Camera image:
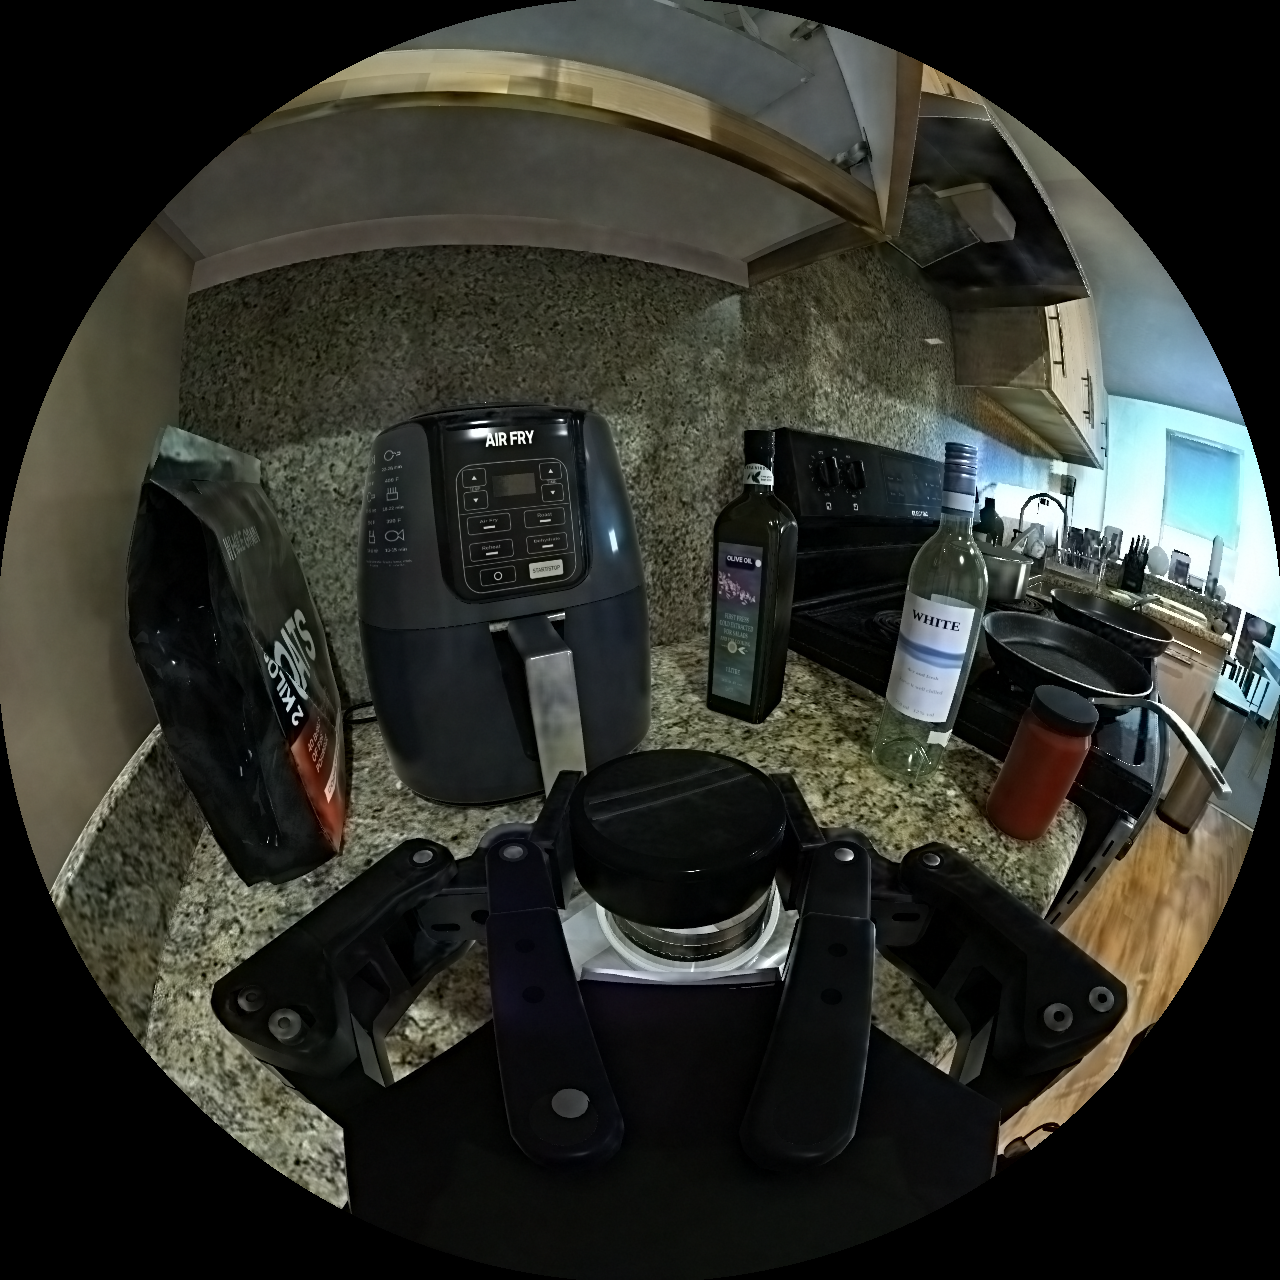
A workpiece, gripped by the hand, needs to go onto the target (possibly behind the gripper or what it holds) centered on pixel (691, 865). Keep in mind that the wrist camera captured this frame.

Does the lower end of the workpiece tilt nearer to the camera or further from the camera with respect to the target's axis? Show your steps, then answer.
Lower end at (675, 854)
10 mm back along its center line: (676, 826)
If it were straight, that would be at (676, 829)
The difference has a component of 3.7 px further from the camera
At about 2.72 px/mm, that's 3.7 / 2.72 = 1.4 mm
Its top leans asin(1.4 / 10) = 8° that way, so its lower end points nearer to the camera
So: nearer
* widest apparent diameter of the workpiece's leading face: 202 px
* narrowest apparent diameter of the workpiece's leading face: 131 px
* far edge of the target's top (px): (694, 807)
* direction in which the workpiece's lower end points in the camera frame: [0.01, 0.97, 0.24]
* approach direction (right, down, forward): [0.02, 0.93, 0.37]
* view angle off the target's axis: 39°
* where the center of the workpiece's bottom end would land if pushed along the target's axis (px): (674, 866)
